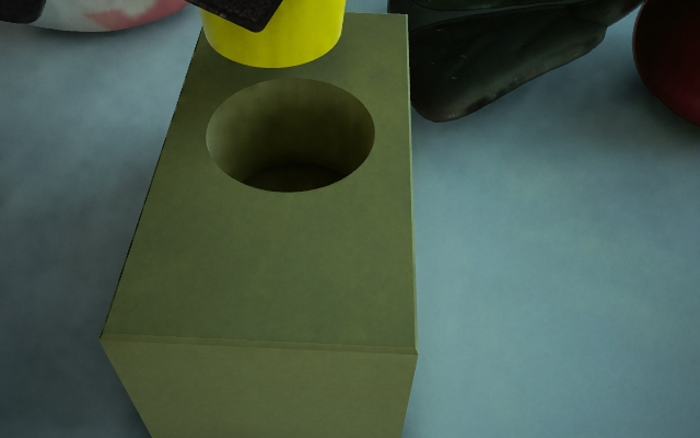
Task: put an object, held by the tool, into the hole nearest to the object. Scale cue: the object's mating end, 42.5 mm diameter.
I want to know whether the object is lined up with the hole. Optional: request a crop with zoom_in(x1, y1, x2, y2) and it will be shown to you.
zoom_in(90, 0, 440, 350)
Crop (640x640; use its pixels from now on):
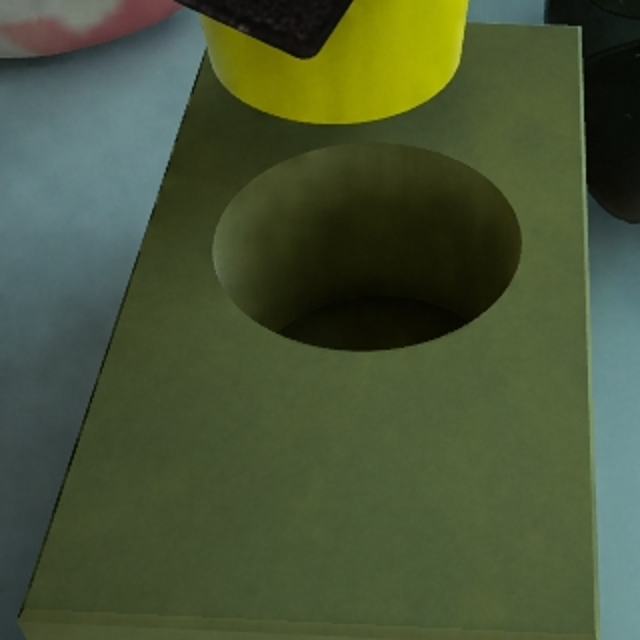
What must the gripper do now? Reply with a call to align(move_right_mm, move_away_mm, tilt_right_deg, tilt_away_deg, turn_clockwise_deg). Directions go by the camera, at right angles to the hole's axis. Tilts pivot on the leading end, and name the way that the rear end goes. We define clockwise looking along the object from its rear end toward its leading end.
align(2.6, -26.9, -1, 0, 0)
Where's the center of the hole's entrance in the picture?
(368, 238)
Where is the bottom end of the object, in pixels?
(336, 49)
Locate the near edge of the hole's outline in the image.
(377, 351)
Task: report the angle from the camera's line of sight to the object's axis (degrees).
57
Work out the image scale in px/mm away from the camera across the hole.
4.8
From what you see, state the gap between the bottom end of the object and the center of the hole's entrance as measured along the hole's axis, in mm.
13.2
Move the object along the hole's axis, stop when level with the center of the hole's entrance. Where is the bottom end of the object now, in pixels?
(342, 123)
